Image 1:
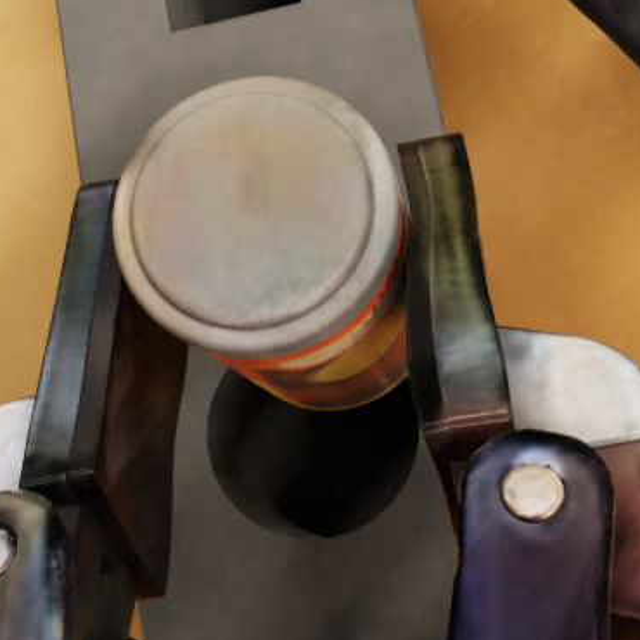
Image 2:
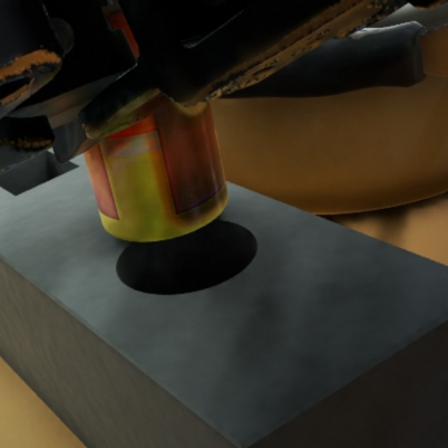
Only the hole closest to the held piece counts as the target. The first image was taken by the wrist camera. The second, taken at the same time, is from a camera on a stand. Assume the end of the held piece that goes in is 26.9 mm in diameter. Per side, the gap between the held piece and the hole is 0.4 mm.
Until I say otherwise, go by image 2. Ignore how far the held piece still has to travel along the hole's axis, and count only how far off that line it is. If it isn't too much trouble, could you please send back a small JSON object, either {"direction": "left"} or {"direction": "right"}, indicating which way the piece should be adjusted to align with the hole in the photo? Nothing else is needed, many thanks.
{"direction": "right"}
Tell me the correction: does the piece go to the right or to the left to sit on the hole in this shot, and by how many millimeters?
To the right, 2 millimeters
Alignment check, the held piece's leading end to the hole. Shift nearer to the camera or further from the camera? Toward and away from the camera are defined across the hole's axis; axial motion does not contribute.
nearer
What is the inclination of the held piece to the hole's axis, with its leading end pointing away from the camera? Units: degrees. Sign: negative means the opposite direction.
-1
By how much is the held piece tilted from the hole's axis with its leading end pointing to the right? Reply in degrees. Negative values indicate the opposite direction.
1
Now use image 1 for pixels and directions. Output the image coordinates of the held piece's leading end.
[332, 307]
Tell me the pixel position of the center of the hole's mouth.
[312, 428]
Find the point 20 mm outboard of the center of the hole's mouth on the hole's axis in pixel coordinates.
[284, 413]
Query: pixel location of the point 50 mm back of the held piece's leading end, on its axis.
[250, 206]
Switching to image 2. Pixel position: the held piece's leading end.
[165, 211]
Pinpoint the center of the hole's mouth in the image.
[185, 254]
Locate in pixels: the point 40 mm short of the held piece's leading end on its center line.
[121, 26]
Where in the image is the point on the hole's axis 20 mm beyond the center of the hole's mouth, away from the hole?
[165, 162]
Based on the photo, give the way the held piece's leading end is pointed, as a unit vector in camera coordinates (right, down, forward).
[0.27, 0.86, 0.44]
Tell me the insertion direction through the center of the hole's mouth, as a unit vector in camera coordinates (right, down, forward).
[0.25, 0.86, 0.45]
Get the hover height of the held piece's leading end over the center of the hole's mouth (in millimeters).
3 mm
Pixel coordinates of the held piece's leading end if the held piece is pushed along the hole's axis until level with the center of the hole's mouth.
[167, 221]
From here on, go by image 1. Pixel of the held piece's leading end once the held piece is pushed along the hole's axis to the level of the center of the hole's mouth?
[334, 310]
